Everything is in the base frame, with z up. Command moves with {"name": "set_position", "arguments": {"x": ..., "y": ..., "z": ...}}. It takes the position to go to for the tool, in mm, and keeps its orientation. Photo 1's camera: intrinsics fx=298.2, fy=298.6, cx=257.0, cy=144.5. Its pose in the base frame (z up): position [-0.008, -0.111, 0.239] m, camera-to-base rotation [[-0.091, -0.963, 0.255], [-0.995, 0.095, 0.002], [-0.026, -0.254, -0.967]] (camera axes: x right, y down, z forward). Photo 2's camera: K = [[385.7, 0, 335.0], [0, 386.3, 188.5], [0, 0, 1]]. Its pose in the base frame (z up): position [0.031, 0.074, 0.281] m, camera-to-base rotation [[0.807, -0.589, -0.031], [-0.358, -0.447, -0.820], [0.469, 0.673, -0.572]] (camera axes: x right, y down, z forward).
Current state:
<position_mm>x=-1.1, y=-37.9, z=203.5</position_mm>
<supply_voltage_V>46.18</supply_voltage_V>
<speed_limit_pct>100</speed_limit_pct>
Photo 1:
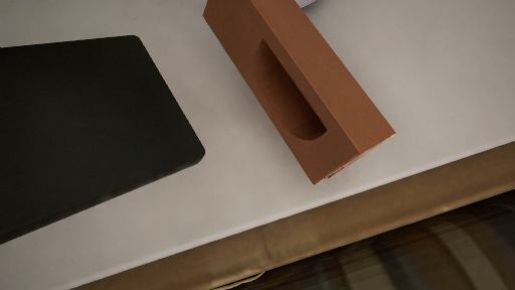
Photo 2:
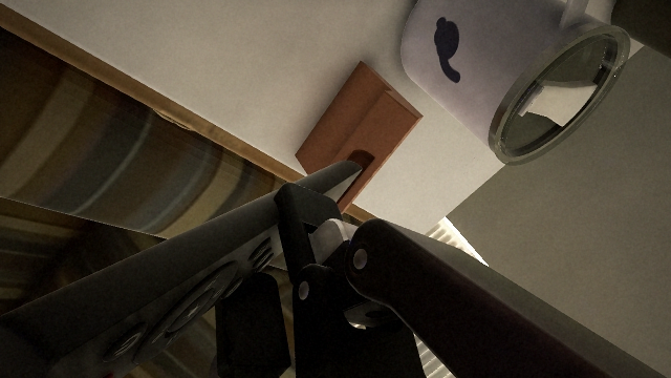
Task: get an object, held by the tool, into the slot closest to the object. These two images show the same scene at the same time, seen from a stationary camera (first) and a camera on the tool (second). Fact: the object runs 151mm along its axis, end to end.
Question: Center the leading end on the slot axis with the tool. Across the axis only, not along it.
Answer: {"name": "set_position", "arguments": {"x": -6.5, "y": -38.5, "z": 200.6}}
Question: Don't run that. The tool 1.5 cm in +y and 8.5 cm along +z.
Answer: {"name": "set_position", "arguments": {"x": -1.1, "y": -22.9, "z": 288.5}}
